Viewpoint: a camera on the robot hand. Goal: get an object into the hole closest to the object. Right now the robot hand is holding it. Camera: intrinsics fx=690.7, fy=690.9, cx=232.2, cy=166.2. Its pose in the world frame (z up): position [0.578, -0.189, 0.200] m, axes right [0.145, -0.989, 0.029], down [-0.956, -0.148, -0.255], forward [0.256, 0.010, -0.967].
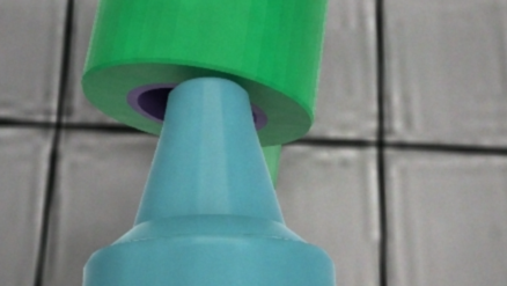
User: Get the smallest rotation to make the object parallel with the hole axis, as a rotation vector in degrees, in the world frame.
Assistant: [0, -3, -9]
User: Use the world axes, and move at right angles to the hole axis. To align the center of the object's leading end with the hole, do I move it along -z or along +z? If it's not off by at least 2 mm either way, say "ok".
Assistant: -z
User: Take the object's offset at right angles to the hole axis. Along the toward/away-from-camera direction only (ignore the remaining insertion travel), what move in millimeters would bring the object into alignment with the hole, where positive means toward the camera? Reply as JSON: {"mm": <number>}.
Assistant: {"mm": -13.9}
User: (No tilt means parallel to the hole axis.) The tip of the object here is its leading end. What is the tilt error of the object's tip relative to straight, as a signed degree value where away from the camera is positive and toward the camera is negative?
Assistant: +3°
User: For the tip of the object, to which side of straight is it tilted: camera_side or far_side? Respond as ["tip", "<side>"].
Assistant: ["tip", "far_side"]
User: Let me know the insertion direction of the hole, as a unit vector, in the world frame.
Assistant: [1.00, 0.00, 0.00]
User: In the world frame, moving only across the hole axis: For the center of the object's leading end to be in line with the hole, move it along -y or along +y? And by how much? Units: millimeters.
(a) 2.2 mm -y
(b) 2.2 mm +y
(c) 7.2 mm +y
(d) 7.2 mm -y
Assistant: b
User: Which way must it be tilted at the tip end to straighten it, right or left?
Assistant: right
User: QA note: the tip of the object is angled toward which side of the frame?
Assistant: Left
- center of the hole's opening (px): (197, 111)
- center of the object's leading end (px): (208, 91)
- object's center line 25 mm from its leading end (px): (209, 262)
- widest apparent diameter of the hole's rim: 121 px
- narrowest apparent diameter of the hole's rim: 39 px
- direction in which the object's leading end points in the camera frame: [-0.02, -0.95, 0.30]
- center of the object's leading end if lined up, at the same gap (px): (195, 119)
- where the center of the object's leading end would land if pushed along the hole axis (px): (210, 82)
